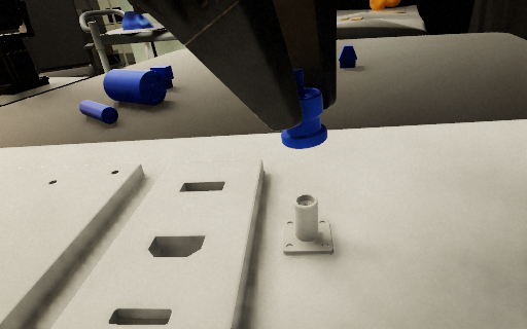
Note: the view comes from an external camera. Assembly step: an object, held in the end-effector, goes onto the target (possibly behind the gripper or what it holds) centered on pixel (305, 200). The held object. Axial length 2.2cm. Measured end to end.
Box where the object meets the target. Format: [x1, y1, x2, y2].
[180, 50, 400, 270]
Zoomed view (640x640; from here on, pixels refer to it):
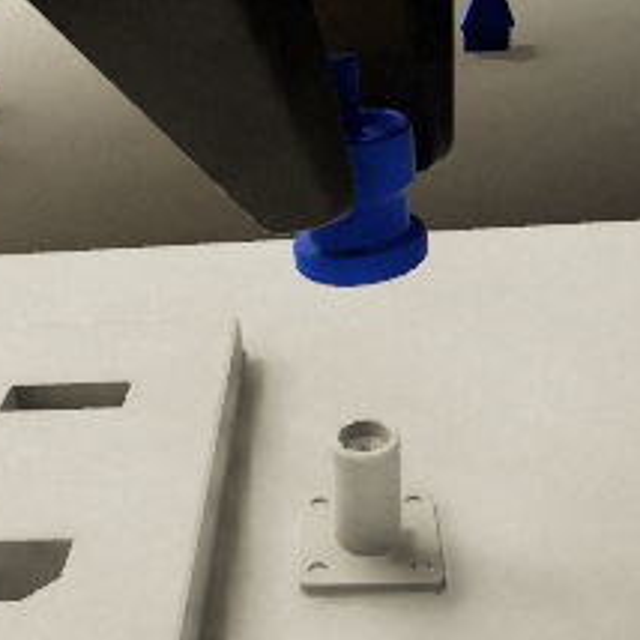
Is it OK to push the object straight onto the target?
No. Tilt the object's upper end 4.3 degrees right, pivoting on its leading end. Shift the object 3 mm closer to the camera. Then slide it straight on.
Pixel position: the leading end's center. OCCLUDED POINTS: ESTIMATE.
(361,260)
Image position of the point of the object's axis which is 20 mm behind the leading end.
(339,77)
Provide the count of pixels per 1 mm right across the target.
8.5
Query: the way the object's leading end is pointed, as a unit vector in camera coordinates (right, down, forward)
[0.17, 0.88, 0.44]
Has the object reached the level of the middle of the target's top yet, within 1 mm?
No
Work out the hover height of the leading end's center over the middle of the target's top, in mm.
22 mm
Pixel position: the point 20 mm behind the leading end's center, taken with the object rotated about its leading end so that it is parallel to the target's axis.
(355,77)
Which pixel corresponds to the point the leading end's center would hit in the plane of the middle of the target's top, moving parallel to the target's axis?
(367,423)
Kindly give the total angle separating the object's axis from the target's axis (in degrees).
4.5 degrees
